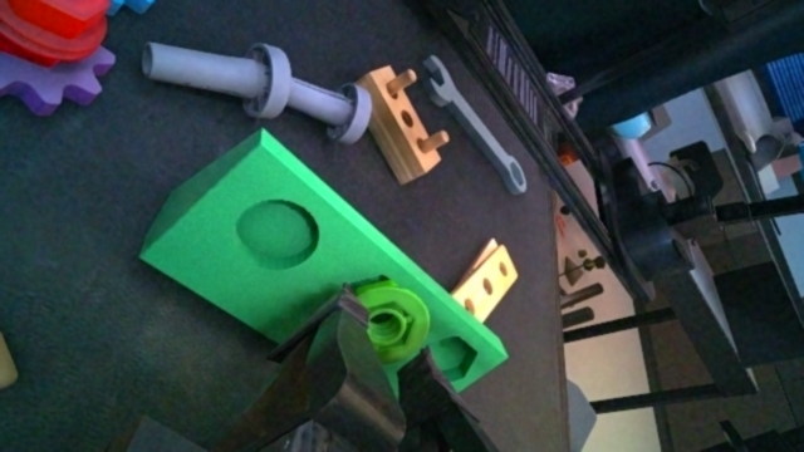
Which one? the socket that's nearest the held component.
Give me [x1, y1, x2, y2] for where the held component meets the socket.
[320, 230, 470, 380]
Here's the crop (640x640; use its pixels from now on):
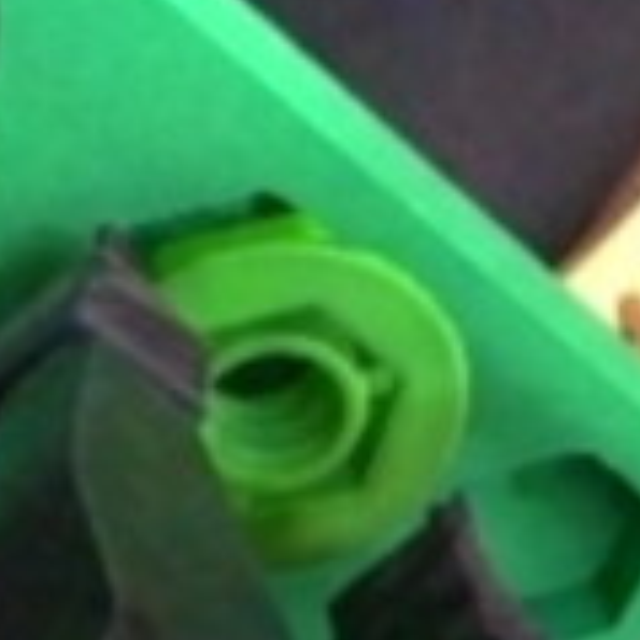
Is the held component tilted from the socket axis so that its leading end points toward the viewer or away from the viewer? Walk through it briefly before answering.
If it were straight, the held component would be seen about 42° from end-on
It's seen about 34° from end-on
Its tail end leans 42 - 34 = 8° toward the viewer, so its leading end points away from the viewer
Answer: Away
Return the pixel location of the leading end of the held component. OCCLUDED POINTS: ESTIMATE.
(253, 337)
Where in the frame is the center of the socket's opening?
(214, 329)
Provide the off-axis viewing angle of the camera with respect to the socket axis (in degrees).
42
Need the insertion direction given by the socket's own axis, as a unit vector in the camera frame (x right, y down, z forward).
[-0.19, -0.52, 0.83]
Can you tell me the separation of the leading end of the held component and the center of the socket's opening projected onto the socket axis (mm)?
2.1
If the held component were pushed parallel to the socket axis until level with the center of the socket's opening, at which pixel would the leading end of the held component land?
(250, 323)
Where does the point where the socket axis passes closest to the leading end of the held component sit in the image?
(217, 344)
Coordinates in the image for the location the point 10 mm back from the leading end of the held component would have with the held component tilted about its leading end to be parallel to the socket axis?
(271, 413)
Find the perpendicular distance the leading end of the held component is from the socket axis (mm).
3.3
